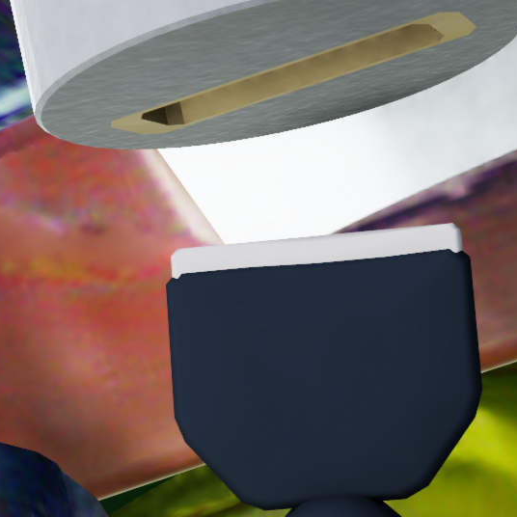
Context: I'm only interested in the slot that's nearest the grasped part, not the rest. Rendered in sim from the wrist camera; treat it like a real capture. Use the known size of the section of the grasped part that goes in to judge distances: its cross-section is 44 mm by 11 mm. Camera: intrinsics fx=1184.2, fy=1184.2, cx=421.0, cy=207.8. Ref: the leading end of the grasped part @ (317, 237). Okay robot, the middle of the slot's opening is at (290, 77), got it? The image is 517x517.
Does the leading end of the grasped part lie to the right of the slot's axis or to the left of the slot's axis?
Left
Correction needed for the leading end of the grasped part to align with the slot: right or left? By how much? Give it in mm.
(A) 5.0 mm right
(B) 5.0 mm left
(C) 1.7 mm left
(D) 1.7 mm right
D
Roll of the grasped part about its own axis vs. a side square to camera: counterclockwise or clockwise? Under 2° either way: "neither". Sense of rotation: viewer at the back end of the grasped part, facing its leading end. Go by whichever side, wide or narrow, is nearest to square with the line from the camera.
Counterclockwise
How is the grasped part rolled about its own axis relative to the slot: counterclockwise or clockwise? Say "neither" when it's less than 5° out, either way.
Clockwise
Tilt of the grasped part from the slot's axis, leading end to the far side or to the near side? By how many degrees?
Near side, 1°
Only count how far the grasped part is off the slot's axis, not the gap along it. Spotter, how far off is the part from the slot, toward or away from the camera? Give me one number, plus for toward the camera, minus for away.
-2.7 mm
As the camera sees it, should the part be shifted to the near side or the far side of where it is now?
the near side
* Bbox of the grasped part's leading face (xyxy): [168, 221, 460, 253]
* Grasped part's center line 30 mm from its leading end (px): (333, 444)
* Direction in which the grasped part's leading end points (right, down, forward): [-0.09, -0.99, 0.11]
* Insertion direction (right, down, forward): [-0.24, -0.96, 0.12]
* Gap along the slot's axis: 23.7 mm
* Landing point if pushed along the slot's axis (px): (281, 84)
